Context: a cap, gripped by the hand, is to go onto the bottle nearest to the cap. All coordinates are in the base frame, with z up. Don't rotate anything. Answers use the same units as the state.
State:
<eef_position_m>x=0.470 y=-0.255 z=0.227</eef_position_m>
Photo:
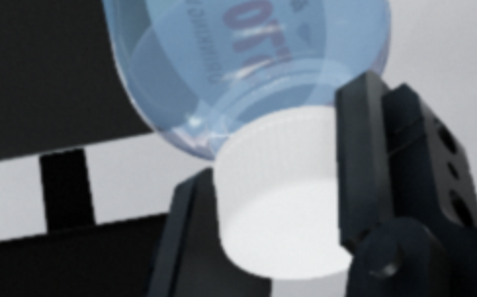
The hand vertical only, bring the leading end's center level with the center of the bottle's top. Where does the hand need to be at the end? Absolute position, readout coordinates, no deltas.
x=0.470 y=-0.255 z=0.218
